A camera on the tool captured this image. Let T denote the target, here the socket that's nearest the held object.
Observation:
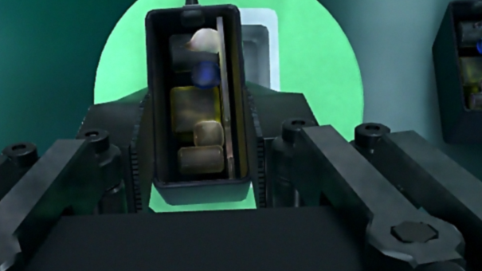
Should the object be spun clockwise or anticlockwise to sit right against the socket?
clockwise
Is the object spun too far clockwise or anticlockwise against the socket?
anticlockwise
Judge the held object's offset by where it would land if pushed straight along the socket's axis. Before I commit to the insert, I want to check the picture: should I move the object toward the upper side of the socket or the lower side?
Move it toward the upper side in the picture.
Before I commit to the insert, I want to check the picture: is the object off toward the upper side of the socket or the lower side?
It's off toward the lower side in the picture.
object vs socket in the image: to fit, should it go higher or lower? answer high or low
high
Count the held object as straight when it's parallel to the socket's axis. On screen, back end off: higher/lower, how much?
Higher, 7°
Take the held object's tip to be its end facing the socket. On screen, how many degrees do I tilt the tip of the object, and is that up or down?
7°, up
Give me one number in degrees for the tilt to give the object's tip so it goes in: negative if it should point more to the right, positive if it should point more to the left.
+6°
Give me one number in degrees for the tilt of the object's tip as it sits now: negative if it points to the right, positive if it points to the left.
-6°
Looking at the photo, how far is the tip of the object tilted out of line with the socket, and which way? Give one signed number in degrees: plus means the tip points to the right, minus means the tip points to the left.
6°
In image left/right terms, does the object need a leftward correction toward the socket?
No
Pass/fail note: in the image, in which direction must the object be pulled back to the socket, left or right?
Right
